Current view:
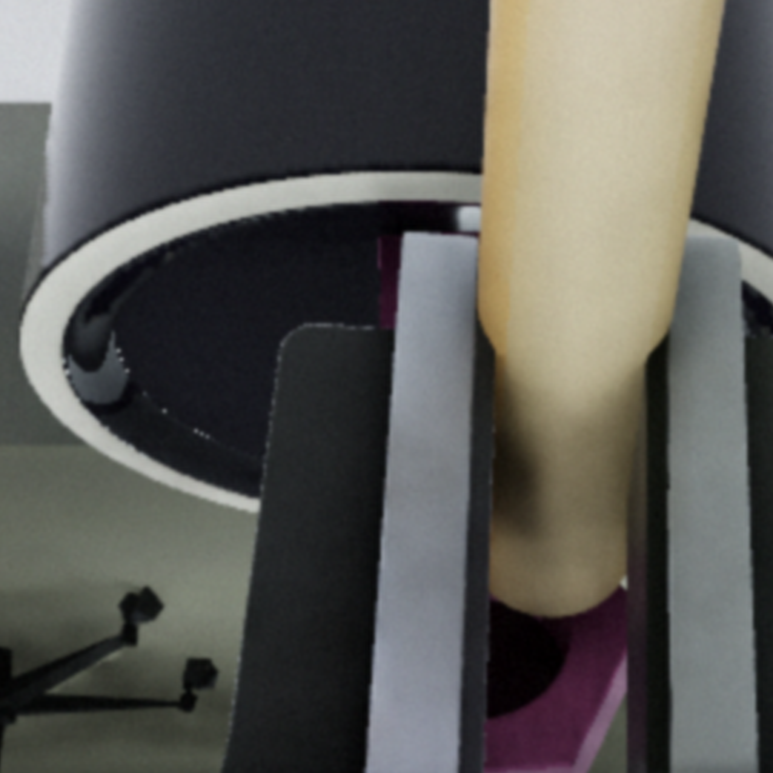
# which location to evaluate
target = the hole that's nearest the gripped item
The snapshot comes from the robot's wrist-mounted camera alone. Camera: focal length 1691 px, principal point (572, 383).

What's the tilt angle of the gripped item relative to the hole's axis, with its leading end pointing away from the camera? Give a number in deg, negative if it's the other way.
-5
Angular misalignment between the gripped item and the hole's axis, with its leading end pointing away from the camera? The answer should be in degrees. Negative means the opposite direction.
-5
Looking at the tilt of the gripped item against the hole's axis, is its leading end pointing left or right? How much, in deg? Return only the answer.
Left, 2 deg
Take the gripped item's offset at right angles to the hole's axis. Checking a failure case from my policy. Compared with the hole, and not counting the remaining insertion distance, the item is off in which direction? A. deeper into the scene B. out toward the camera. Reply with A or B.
A
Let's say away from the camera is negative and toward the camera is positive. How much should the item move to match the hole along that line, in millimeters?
+6.6 mm
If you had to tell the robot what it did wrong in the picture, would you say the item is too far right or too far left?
I'd say it's too far right.
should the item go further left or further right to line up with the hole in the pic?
further left
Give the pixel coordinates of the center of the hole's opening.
(476, 624)
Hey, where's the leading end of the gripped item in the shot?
(550, 539)
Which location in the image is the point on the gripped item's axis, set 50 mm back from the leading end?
(593, 132)
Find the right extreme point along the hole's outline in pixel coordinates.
(572, 623)
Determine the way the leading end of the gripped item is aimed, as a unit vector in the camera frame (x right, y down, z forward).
[-0.06, 0.52, 0.86]
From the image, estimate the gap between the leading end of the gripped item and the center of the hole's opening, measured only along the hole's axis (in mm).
1.0 mm
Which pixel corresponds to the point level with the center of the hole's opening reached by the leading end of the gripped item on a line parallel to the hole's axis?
(550, 544)
